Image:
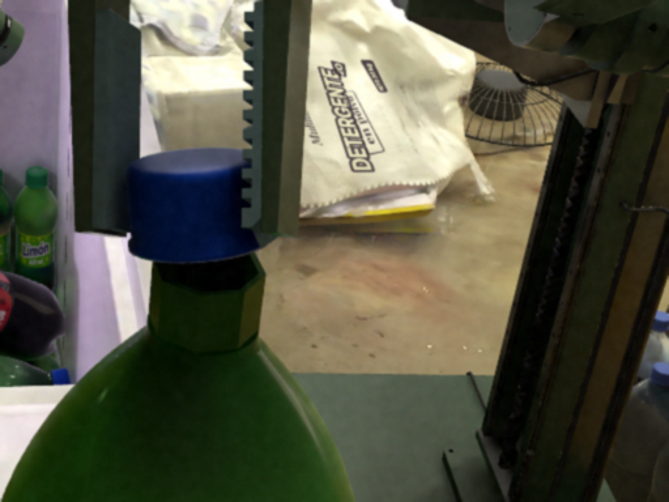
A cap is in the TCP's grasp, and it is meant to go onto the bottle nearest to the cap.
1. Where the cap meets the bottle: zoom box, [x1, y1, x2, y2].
[90, 100, 350, 360]
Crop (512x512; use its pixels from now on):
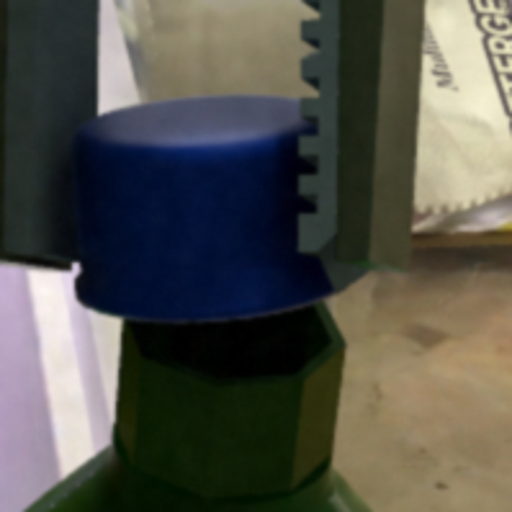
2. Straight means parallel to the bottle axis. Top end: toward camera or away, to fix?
toward
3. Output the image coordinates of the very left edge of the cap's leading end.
(75, 290)
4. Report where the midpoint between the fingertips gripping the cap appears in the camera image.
(197, 257)
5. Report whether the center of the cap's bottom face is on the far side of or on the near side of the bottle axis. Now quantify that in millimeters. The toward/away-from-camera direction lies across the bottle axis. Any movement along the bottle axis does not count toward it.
Far side, 0.6 mm
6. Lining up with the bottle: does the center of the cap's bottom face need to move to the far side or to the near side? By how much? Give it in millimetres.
Near side, 0.6 mm
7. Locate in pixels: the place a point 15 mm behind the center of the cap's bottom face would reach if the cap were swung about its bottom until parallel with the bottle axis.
(229, 162)
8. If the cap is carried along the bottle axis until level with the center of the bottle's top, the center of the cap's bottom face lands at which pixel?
(213, 321)
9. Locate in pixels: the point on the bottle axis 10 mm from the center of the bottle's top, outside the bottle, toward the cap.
(242, 250)
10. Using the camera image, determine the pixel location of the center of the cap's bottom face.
(217, 280)
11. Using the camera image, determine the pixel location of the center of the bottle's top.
(234, 326)
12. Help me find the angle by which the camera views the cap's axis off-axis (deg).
74°
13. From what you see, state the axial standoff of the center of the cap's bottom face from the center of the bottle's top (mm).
5.4 mm
